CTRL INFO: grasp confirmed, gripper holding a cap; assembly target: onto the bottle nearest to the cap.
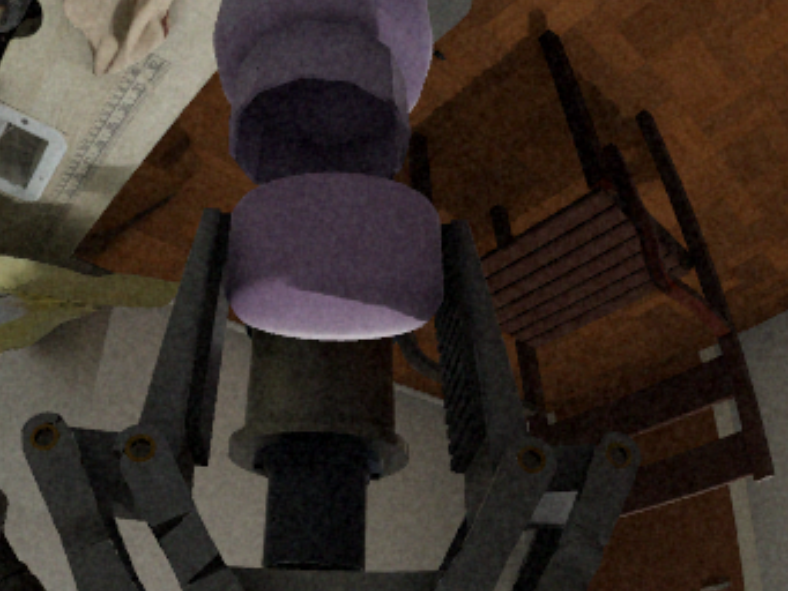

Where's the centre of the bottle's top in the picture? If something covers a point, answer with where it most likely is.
(318, 144)
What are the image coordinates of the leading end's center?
(335, 220)
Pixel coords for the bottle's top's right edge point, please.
(410, 147)
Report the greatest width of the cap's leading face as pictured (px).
207 px
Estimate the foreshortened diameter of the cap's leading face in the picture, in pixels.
87 px
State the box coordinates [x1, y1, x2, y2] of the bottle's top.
[229, 73, 409, 202]
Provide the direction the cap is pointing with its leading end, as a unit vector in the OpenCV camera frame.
[0.03, -0.92, 0.38]
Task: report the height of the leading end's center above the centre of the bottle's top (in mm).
16 mm
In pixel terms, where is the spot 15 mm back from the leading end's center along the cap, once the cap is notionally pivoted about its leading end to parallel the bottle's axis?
(334, 266)
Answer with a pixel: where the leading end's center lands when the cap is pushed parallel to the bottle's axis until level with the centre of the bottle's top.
(336, 176)
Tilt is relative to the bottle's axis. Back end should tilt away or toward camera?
toward
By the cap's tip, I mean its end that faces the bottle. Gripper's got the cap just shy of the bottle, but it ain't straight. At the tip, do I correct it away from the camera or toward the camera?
Away
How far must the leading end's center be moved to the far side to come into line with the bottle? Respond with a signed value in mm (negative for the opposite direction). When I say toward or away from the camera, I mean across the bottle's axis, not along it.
-13
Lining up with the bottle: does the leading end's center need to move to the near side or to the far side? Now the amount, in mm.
Near side, 13 mm
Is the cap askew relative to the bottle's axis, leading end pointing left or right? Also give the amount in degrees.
Left, 1 degree
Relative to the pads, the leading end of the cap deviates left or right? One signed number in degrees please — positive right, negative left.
-1
